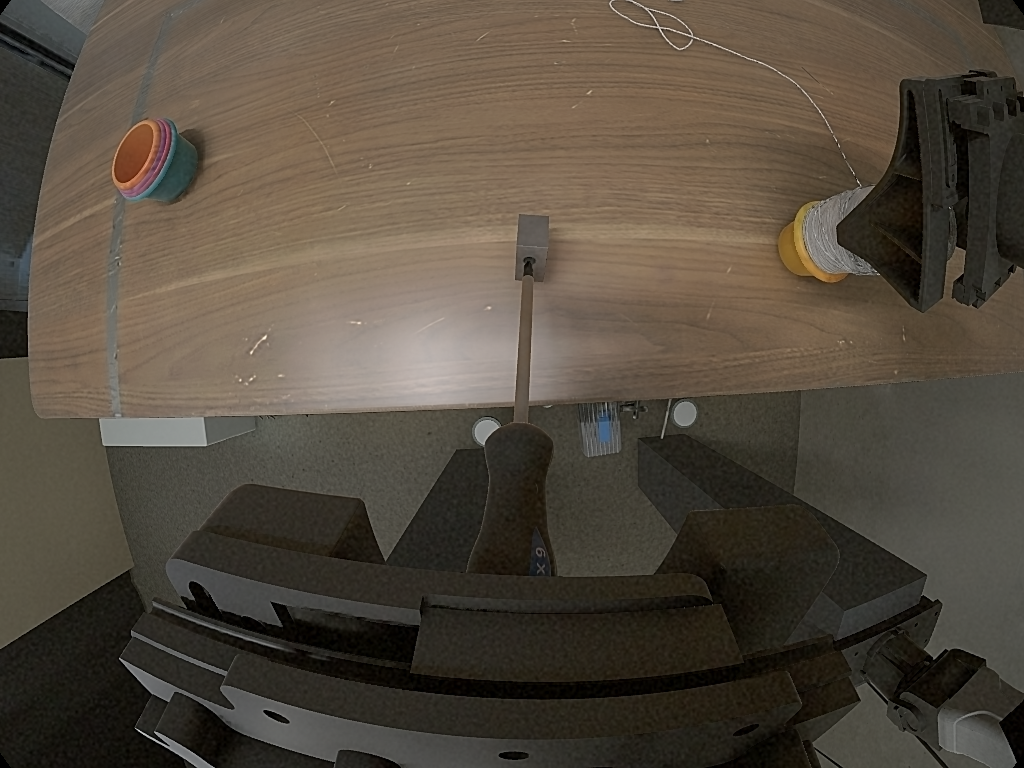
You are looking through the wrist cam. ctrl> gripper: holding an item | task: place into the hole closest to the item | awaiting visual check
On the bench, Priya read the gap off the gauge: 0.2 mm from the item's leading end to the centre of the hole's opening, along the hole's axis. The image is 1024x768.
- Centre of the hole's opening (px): (529, 260)
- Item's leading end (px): (528, 261)
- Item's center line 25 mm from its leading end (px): (527, 294)
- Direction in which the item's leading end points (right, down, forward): [0.06, -0.85, 0.53]
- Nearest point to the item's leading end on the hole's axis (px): (529, 261)
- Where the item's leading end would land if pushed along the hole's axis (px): (528, 261)
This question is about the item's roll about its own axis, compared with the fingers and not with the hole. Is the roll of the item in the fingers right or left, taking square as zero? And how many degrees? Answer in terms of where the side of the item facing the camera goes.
Unclear from this view: probably between 23 degrees left and 12 degrees right. I'd look again from closer, or from another side.
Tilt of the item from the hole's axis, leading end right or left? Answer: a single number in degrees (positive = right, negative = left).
0
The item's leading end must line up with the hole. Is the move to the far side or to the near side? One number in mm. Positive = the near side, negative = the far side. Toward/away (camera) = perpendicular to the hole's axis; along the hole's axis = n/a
0.6
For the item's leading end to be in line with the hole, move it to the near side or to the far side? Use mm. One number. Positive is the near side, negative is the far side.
0.6
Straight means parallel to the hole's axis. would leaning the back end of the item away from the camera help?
yes
